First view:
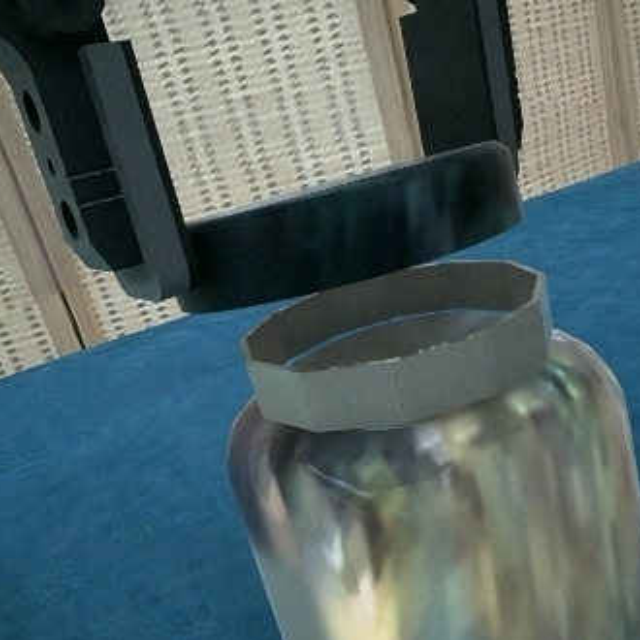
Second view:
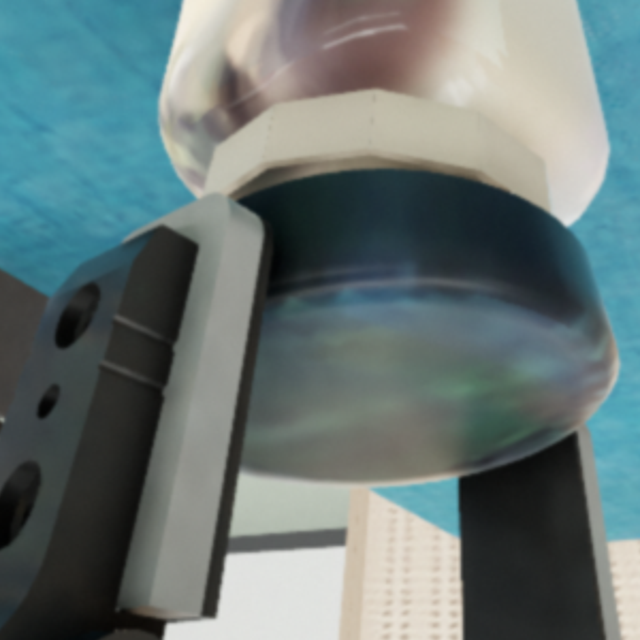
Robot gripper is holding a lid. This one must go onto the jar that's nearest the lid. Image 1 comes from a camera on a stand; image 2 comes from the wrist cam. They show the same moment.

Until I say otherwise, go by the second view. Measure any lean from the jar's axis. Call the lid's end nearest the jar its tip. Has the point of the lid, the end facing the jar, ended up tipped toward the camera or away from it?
Away from it
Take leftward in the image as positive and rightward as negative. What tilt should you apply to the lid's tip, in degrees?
-5°
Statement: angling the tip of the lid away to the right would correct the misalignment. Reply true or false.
true
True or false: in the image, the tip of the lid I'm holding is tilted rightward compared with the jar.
False
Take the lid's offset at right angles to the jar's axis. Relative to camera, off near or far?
Near
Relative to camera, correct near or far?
Far
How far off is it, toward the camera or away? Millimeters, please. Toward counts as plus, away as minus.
+5.2 mm
